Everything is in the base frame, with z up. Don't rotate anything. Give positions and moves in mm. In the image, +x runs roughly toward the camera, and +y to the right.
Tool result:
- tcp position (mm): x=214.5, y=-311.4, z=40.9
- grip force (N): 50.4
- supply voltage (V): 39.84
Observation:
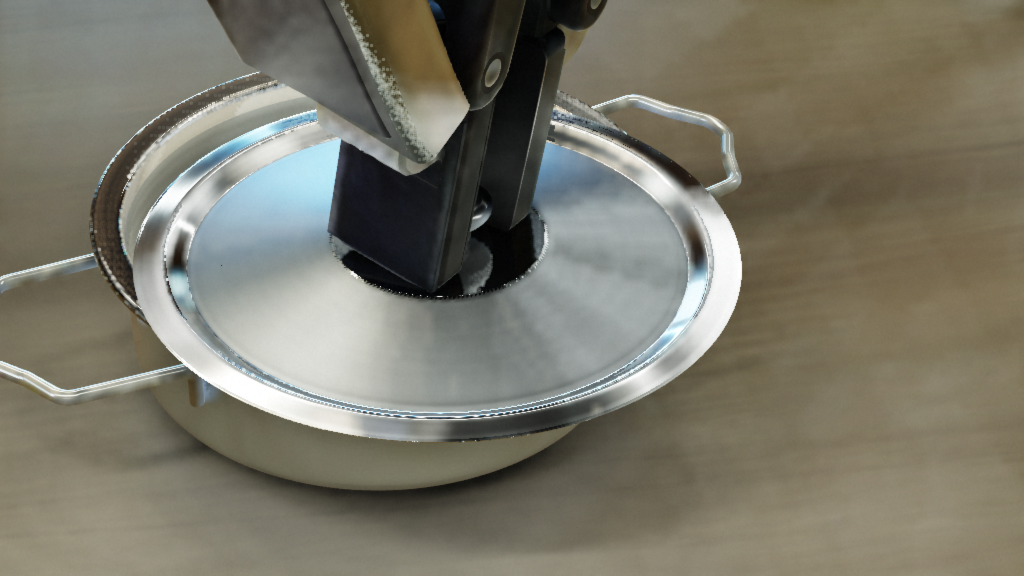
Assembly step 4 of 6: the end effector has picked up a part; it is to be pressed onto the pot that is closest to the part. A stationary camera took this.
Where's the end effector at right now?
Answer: x=214.5, y=-311.4, z=40.9

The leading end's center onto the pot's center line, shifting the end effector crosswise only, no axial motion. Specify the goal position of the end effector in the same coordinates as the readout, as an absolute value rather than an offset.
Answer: x=191.5, y=-322.0, z=40.9

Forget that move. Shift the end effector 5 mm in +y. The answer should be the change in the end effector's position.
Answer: x=0.0, y=5.0, z=0.0
